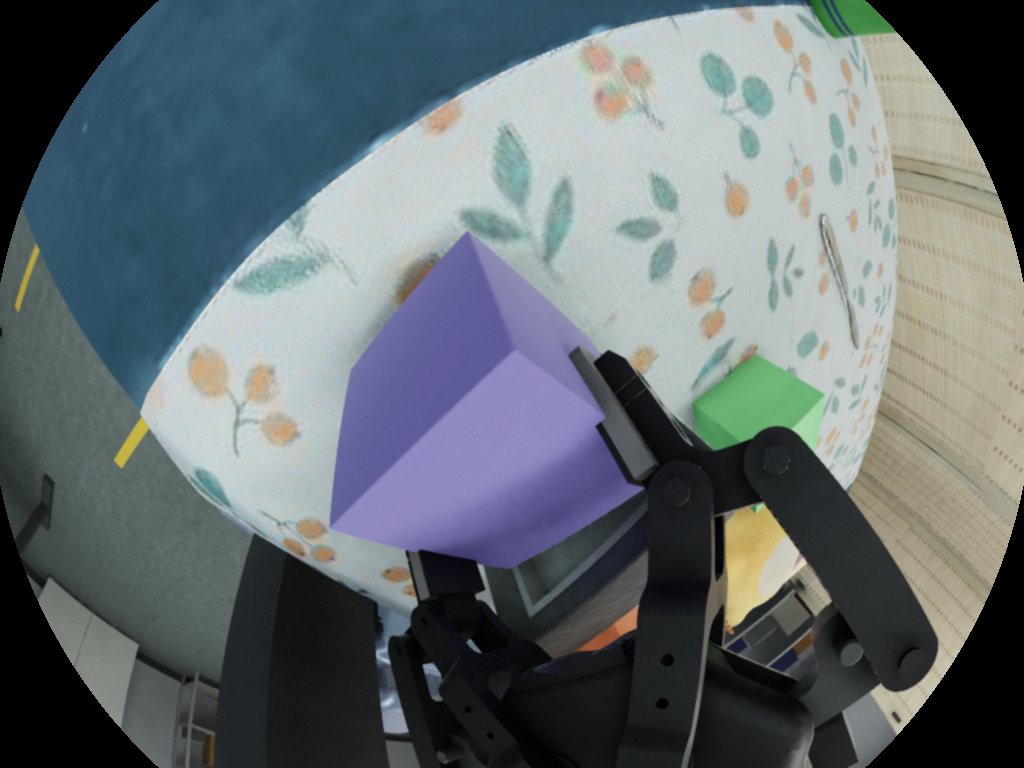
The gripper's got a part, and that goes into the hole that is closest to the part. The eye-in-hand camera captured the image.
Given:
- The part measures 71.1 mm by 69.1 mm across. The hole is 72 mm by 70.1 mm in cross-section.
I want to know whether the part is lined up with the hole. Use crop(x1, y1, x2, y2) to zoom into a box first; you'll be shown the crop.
crop(340, 260, 810, 730)
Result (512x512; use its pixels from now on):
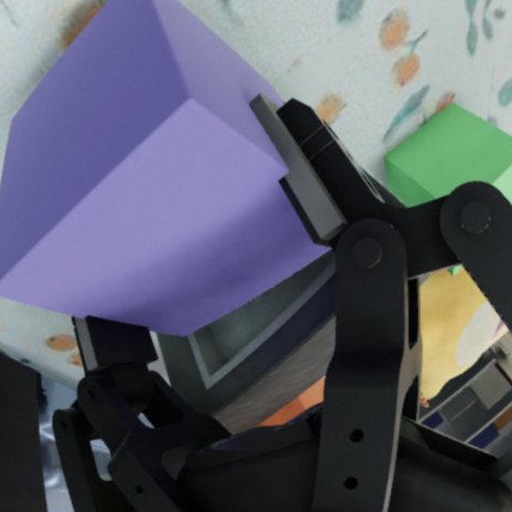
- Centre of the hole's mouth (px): [238, 245]
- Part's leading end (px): [233, 207]
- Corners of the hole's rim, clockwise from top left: [259, 129], [357, 233], [209, 377], [164, 250]
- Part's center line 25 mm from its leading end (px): [185, 182]
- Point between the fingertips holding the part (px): [170, 198]
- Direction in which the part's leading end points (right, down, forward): [0.68, 0.44, 0.59]
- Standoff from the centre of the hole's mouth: 10.6 mm
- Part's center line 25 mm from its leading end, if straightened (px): [178, 181]
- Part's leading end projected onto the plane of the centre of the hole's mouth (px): [253, 216]
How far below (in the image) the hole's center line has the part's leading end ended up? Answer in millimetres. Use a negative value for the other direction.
-12.3
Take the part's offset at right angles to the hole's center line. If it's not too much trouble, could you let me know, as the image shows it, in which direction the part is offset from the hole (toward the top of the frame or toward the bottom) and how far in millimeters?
Toward the top of the frame, 12.3 mm
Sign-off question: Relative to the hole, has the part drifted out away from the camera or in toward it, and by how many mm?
In toward the camera, 1.5 mm
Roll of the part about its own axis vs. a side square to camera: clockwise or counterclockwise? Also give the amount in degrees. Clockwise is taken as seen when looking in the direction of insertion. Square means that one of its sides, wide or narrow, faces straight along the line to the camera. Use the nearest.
33° clockwise
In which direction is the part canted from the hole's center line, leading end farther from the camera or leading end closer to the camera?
Farther
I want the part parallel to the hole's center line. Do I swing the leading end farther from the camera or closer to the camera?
Closer
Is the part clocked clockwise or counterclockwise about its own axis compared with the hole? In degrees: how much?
12° clockwise
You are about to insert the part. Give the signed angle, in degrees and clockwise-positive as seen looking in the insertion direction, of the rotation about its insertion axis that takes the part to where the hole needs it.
-12°
